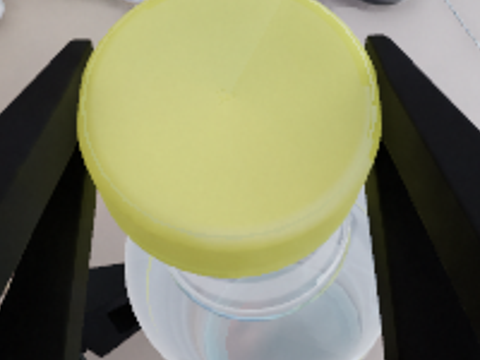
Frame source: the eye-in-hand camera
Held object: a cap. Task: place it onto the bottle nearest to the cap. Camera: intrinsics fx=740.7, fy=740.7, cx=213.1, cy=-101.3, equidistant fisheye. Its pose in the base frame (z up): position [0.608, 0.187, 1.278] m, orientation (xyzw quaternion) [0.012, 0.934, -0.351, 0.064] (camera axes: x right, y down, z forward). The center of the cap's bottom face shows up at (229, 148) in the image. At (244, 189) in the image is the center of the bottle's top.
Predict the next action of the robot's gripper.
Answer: Swing the cap's tail end 6 degrees left, pivoting on its bottom. Move the cap 3 mm to the far side. Then push it straight on.
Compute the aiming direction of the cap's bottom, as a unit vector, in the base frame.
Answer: [0.10, 0.01, -0.99]
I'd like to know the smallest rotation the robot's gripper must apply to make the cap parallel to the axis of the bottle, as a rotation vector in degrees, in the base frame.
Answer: [-1, 6, 0]
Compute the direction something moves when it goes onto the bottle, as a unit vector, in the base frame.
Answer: [0.00, 0.00, -1.00]
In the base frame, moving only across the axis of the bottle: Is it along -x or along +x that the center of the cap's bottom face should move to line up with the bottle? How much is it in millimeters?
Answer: 0 mm
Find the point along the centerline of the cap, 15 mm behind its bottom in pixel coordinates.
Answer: (229, 106)
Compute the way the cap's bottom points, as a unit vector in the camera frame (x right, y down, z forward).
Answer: [0.03, 0.66, 0.75]
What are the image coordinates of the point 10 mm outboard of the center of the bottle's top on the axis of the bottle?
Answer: (239, 171)
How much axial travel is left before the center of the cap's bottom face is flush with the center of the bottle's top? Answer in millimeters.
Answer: 28 mm
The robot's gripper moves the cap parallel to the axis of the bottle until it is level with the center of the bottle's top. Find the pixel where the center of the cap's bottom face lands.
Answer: (246, 202)
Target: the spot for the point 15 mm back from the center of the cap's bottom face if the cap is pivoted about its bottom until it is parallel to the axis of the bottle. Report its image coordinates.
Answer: (217, 107)
